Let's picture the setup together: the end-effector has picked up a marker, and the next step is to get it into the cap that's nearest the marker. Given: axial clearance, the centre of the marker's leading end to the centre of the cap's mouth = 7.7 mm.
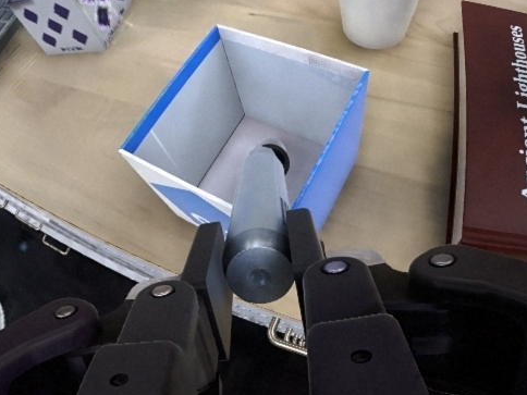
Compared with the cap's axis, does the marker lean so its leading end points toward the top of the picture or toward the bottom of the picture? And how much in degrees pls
5° up
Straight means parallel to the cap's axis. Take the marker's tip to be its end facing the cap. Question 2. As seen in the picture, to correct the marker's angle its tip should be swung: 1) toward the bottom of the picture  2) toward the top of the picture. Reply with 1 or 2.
1
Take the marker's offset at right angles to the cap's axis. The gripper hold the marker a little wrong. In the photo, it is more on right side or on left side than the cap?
Left side
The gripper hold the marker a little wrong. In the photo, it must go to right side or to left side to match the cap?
Right side
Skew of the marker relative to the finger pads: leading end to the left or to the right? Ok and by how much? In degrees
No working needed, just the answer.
1° right
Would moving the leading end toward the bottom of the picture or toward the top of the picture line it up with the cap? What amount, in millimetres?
3.2 mm down
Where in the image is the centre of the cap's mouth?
[269, 163]
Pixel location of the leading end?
[262, 160]
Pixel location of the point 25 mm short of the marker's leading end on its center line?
[261, 174]
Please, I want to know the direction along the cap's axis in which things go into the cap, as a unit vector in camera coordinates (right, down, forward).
[0.00, -0.12, 0.99]
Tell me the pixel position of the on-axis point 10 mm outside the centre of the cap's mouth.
[269, 167]
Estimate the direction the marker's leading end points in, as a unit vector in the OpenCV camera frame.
[-0.01, -0.20, 0.98]
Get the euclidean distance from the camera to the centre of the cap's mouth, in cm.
22.4 cm
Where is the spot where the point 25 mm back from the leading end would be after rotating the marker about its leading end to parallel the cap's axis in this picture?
[261, 170]
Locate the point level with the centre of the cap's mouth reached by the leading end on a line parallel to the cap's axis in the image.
[262, 158]
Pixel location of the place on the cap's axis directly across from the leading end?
[269, 166]
